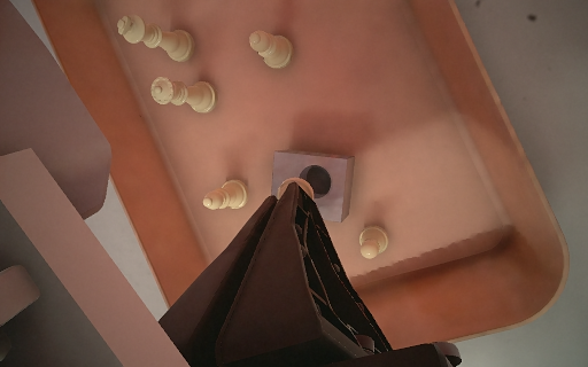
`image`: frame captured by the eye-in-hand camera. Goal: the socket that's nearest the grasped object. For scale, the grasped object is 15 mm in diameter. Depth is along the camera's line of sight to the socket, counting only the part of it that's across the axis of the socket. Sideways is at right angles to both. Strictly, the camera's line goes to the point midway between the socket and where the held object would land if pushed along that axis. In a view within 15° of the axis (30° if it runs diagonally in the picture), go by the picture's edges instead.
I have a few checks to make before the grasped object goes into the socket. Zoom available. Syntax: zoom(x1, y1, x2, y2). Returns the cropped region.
zoom(240, 130, 360, 250)
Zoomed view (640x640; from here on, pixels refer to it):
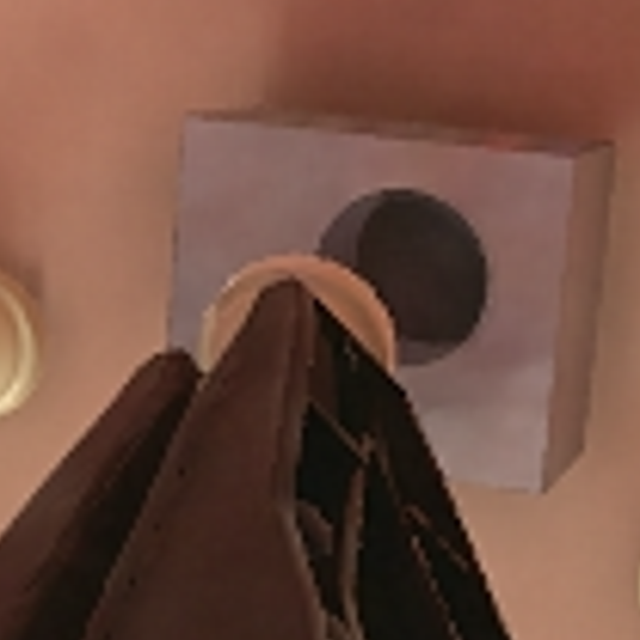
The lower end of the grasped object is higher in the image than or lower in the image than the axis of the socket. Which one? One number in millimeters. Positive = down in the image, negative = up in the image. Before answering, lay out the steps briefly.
Leading end at (302, 343), socket at (399, 278)
Gap along the axis ≈ 31.1 mm
Pushed straight in, it lands at (406, 294)
Its miss has a component of 17.1 px down in the image
Scale that way ≈ 10.71 px/mm
Offset = 17.1 / 10.71 = 1.6 mm
Answer: 1.6
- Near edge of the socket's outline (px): (480, 241)
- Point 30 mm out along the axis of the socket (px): (298, 323)
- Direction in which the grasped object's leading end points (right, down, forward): [0.23, -0.33, 0.91]
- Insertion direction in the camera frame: [0.32, -0.12, 0.94]
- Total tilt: 13 deg
